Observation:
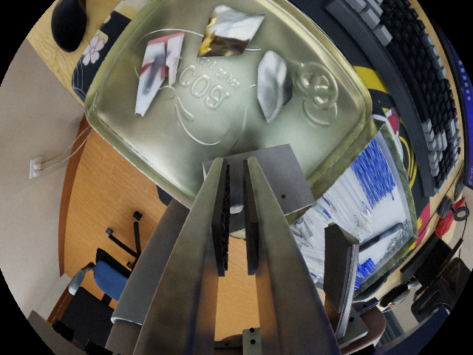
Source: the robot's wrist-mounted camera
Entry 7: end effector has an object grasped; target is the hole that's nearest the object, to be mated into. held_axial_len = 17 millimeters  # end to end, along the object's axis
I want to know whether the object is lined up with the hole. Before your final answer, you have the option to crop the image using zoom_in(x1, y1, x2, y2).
zoom_in(180, 150, 280, 250)
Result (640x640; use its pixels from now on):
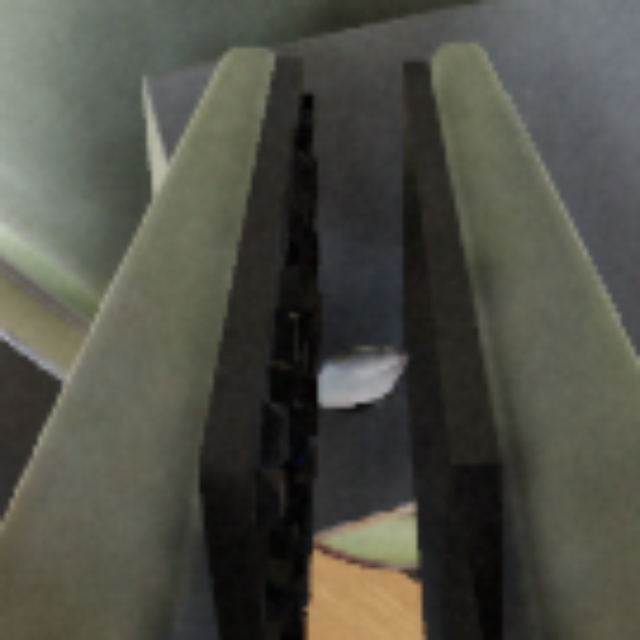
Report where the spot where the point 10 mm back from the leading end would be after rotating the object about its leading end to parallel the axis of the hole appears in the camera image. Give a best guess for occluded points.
[360, 374]
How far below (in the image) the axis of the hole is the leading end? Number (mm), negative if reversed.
+1.0
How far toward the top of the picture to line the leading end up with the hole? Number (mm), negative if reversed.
+1.0
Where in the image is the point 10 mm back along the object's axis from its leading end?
[358, 374]
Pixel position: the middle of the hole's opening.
[356, 394]
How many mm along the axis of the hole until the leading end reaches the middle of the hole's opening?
Unclear when looking along the axis: roughly 0 to 7 mm. A side view would settle it.
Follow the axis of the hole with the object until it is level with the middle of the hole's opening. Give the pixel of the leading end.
[340, 404]
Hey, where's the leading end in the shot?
[345, 397]
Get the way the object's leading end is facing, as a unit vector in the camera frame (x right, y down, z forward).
[-0.12, 0.37, 0.92]
